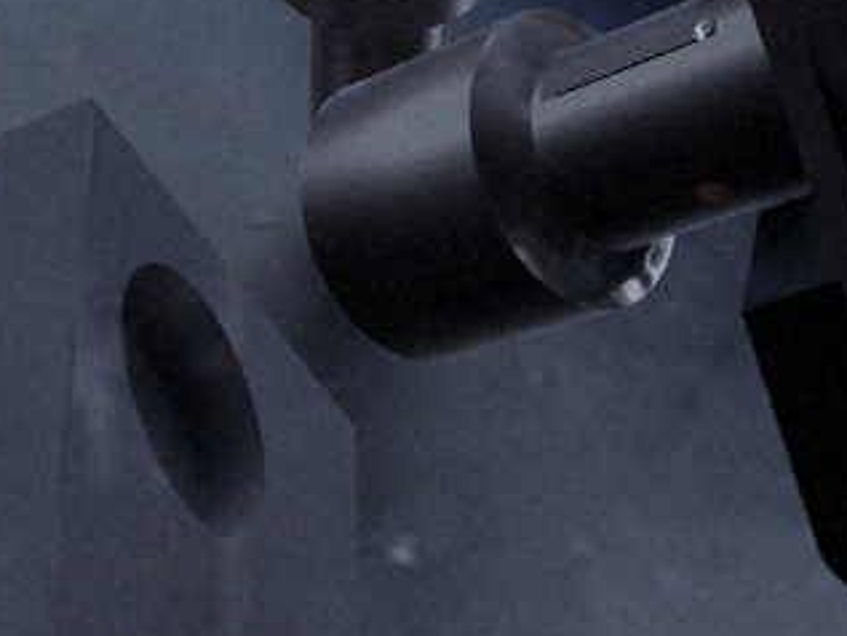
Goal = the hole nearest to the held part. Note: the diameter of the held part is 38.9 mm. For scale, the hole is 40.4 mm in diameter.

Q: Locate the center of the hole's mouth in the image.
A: (196, 399)
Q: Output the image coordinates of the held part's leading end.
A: (403, 221)
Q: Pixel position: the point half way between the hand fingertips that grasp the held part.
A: (758, 77)
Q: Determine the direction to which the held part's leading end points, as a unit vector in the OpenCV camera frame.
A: [-0.66, 0.22, 0.72]
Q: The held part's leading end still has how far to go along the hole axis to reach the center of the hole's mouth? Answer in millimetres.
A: 37.4 mm
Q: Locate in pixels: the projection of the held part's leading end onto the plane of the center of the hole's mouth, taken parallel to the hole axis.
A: (162, 311)
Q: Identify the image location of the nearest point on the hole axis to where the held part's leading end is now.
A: (437, 313)
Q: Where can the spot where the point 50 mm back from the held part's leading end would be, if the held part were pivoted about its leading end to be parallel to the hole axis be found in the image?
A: (759, 88)
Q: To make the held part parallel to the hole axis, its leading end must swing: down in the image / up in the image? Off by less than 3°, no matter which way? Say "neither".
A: neither
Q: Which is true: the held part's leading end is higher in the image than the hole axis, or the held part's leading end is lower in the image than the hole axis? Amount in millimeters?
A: Higher, 13.1 mm
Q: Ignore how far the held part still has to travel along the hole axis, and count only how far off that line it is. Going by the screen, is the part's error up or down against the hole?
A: The error is up on the screen.
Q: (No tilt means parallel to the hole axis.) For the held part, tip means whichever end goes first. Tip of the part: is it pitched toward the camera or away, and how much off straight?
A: Away, 24°
